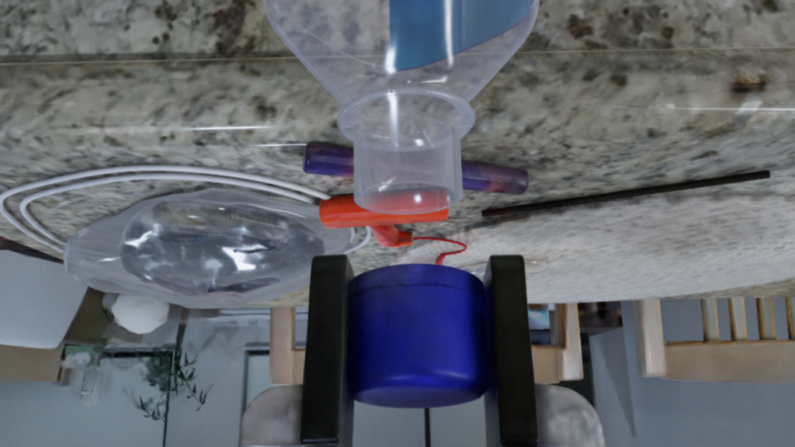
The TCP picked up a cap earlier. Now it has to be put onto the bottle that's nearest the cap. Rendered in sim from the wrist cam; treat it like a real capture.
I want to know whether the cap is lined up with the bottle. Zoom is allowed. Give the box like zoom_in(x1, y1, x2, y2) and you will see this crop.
zoom_in(250, 70, 560, 380)
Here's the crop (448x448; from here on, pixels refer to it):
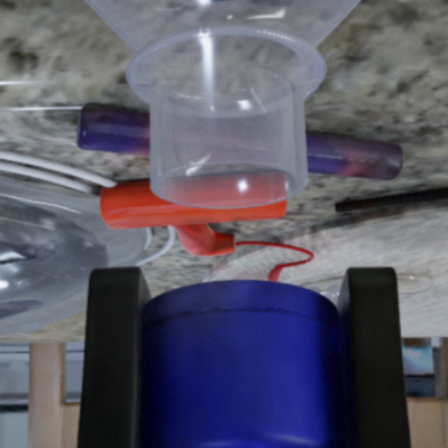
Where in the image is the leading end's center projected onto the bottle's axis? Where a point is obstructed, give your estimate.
x=232, y=317
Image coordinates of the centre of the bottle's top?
x=229, y=186
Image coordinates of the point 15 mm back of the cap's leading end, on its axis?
x=240, y=414
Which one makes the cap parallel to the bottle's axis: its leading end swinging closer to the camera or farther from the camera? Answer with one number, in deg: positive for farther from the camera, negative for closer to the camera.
-11
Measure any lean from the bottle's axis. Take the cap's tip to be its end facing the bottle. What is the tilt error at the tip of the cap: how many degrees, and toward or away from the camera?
11° away from the camera
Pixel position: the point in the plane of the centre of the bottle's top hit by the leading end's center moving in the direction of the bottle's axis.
x=234, y=187
